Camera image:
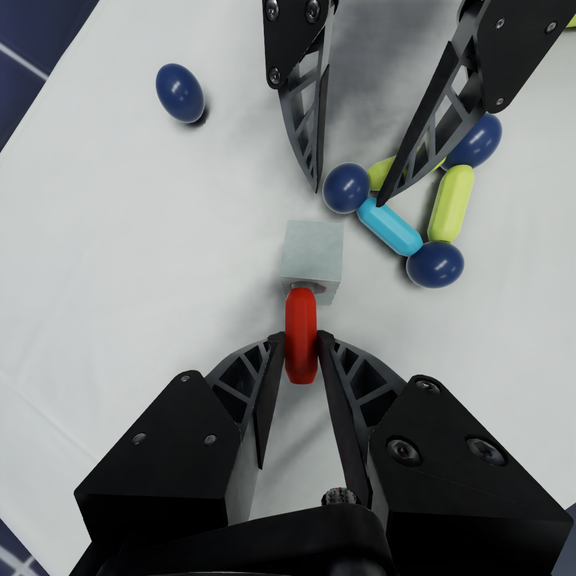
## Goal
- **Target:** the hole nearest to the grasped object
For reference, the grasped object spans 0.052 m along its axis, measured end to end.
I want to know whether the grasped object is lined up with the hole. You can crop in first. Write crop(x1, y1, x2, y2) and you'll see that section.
crop(210, 260, 350, 400)
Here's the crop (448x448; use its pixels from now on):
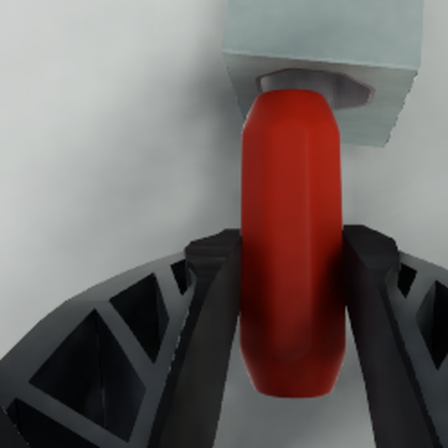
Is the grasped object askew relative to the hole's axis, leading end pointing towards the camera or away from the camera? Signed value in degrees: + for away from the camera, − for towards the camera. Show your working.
If it were straight, the grasped object would be seen about 71° from end-on
It's seen about 76° from end-on
Its tail end leans 76 - 71 = 5° away from the camera, so its leading end points towards the camera
Answer: -5
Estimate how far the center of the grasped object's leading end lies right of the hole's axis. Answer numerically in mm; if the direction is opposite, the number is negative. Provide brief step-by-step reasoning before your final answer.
Leading end at (290, 96), hole at (314, 91)
Gap along the axis ≈ 1.7 mm
Pushed straight in, it lands at (291, 88)
Its miss has a component of 23.5 px left
Scale that way ≈ 5.22 px/mm
Offset = 23.5 / 5.22 = 4.5 mm
Answer: -4.5
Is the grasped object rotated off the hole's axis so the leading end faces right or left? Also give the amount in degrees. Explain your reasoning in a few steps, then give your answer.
Leading end at (290, 96)
50 mm back along its center line: (293, 378)
If it were straight, that would be at (257, 378)
The difference has a component of 36.0 px right
At about 5.93 px/mm, that's 36.0 / 5.93 = 6.1 mm
Its tail end leans asin(6.1 / 50) = 7° that way, so its leading end points left
Answer: Left, 7 deg
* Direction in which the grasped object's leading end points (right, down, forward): [0.01, -0.97, 0.26]
